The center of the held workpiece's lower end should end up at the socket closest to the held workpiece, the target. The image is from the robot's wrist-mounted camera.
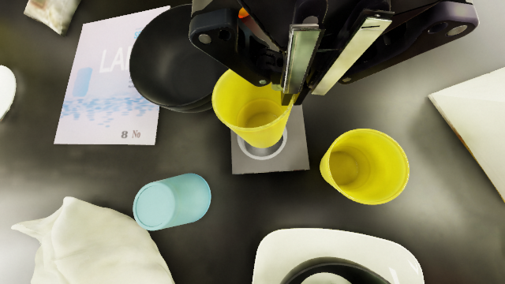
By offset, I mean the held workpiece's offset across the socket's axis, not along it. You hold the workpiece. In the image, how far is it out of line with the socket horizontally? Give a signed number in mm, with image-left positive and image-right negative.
-3 mm
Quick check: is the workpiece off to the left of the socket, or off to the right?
It's off to the right.
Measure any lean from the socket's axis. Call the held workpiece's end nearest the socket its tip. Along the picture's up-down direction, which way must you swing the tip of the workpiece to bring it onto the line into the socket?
Upward
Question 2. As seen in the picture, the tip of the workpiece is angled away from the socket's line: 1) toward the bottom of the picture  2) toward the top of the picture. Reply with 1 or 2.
1
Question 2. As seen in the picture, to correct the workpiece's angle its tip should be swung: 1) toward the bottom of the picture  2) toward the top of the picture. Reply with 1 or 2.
2
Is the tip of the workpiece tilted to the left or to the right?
The tip is tilted to the right.
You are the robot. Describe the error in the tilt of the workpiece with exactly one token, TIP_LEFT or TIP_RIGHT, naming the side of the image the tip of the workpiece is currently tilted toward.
TIP_RIGHT
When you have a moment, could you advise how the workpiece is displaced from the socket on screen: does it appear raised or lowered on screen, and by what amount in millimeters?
Raised, 4 mm
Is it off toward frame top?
Yes
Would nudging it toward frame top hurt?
Yes
